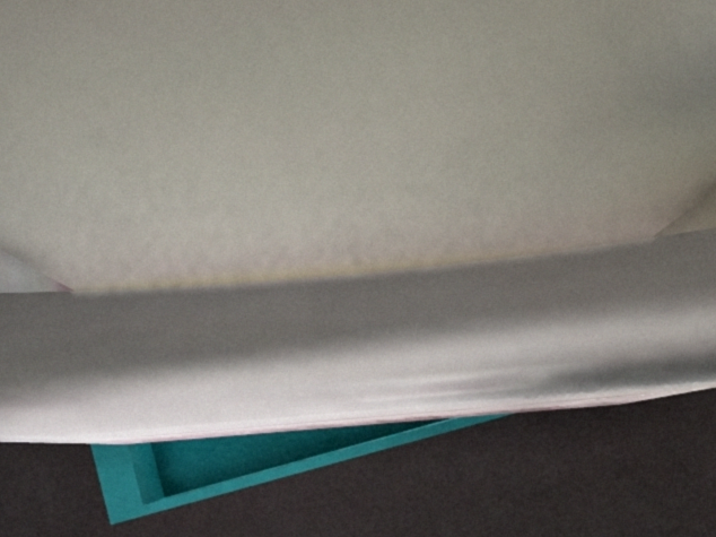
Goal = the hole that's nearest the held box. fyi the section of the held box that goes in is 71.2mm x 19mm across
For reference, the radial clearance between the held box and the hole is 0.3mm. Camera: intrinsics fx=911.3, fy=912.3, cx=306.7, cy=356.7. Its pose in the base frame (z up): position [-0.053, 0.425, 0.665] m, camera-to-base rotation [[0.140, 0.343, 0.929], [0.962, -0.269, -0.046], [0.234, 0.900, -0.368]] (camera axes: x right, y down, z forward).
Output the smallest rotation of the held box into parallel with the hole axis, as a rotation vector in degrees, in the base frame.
[0, 1, 2]

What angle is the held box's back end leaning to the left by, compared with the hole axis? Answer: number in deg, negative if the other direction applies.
-1.3

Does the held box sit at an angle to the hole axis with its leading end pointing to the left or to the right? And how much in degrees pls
1.3 deg left

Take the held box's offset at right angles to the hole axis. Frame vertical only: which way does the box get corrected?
Toward the bottom

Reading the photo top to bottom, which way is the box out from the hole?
Toward the top

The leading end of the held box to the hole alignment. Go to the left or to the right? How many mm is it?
2.1 mm left

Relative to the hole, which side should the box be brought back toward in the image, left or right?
Left

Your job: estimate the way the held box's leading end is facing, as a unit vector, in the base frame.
[0.96, -0.03, -0.26]

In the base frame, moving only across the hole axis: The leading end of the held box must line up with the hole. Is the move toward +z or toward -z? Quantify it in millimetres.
2.1 mm +z

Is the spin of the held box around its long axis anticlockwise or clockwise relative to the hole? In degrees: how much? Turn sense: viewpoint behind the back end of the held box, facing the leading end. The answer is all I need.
10.8 deg clockwise

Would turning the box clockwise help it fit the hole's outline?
No.

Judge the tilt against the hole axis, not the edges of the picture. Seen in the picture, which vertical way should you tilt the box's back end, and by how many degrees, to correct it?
Down, 1.6°

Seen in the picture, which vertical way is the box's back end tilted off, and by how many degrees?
Up, 1.6°

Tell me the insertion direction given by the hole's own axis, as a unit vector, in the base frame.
[0.96, 0.00, -0.28]

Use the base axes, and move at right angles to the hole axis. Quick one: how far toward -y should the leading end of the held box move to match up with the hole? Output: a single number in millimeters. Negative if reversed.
2.8

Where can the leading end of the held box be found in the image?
[364, 358]

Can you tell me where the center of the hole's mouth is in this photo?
[351, 380]

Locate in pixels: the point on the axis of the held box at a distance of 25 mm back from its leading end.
[368, 337]

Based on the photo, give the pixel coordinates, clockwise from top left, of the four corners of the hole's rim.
[111, 382], [561, 254], [599, 379], [143, 505]

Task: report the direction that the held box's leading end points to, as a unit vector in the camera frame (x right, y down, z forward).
[0.04, 0.10, 0.99]

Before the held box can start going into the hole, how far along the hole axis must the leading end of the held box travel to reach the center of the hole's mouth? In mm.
Can't tell exactly from nearly end-on: probably 0 to 13 mm. A side view would settle it.

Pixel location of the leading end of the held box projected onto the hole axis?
[350, 378]

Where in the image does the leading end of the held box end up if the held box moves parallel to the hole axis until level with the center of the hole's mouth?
[364, 362]

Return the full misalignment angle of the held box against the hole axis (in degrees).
2.1
